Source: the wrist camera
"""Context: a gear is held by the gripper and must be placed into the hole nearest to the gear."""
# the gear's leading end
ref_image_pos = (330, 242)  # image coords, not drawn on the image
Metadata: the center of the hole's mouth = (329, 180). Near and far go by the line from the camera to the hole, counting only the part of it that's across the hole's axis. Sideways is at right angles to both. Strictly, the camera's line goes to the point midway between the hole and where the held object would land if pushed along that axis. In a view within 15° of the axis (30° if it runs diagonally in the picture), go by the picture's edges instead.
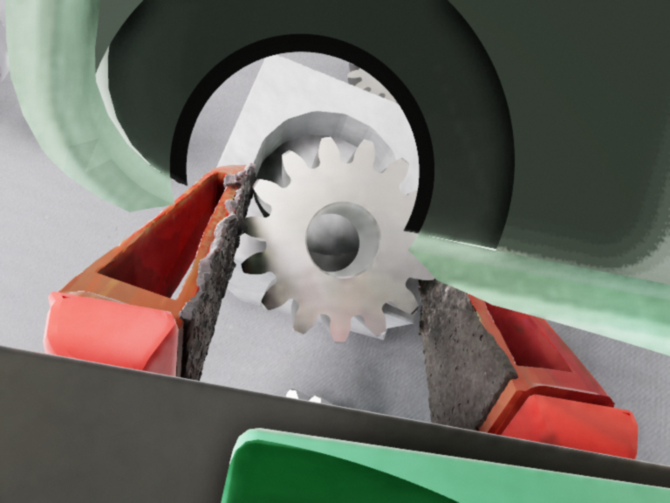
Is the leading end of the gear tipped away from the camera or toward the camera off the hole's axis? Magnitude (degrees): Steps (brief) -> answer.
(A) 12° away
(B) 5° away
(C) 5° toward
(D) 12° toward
Leading end at (330, 242)
20 mm back along its center line: (340, 240)
If it were straight, that would be at (345, 221)
The difference has a component of 18.8 px toward the camera
At about 4.4 px/mm, that's 18.8 / 4.4 = 4.3 mm
Its tail end leans asin(4.3 / 20) = 12° that way, so its leading end points away from the camera
Answer: A
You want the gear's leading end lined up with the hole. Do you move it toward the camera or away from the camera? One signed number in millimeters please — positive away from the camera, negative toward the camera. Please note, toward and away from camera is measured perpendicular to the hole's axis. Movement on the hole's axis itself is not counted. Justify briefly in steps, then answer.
Leading end at (330, 242), hole at (329, 180)
Gap along the axis ≈ 7.7 mm
Pushed straight in, it lands at (326, 249)
Its miss has a component of 62.7 px toward the camera
Scale that way ≈ 3.36 px/mm
Offset = 62.7 / 3.36 = 18.7 mm
Answer: 18.7
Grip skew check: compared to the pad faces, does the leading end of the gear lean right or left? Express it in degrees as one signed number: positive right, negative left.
-1
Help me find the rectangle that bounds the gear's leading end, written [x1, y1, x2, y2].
[248, 162, 409, 324]
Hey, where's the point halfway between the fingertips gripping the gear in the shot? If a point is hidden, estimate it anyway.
(336, 215)
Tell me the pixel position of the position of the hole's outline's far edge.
(360, 120)
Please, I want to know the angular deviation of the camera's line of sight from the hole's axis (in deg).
23°
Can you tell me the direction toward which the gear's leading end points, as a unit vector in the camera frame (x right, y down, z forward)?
[-0.12, 0.00, 0.99]
